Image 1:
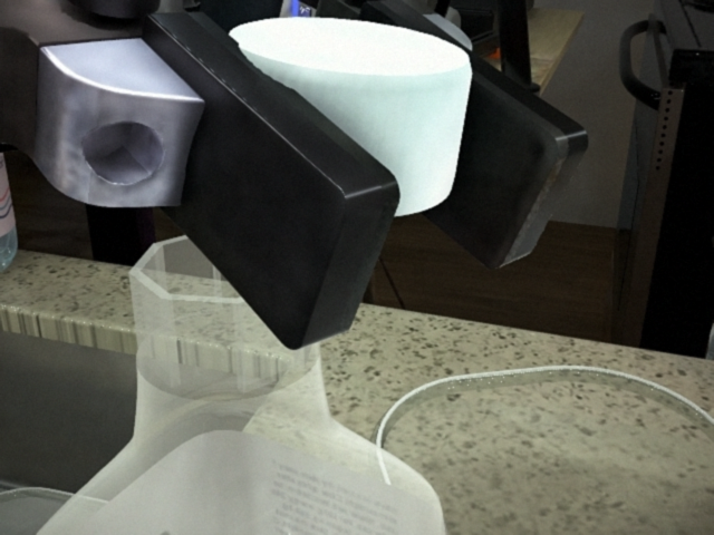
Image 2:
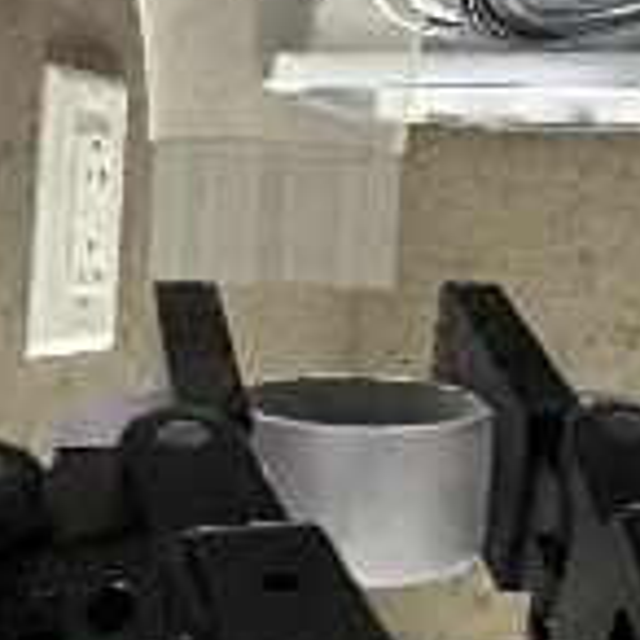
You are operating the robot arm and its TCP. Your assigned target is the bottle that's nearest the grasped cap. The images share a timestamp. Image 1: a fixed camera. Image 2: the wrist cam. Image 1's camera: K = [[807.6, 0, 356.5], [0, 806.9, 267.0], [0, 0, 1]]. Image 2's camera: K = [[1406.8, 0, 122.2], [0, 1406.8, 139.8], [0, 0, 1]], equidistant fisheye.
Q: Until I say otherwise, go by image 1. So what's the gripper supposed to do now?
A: Tilt the grasped cap's rear end 5 degrees left and 3 degrees away from the camera, pivoting on its leading end. Shift the grasped cap 15 mm left. Then push it straight on.
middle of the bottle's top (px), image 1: [224, 262]
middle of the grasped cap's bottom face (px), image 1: [337, 171]
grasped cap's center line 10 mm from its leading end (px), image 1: [344, 96]
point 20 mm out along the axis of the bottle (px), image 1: [214, 117]
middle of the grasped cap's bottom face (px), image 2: [356, 400]
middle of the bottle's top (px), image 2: [268, 283]
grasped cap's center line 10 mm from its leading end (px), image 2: [351, 487]
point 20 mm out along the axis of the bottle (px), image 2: [256, 478]
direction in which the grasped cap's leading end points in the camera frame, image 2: [0.03, -1.00, -0.02]
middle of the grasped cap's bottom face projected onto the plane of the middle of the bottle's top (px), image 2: [363, 285]
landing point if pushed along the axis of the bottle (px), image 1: [337, 259]
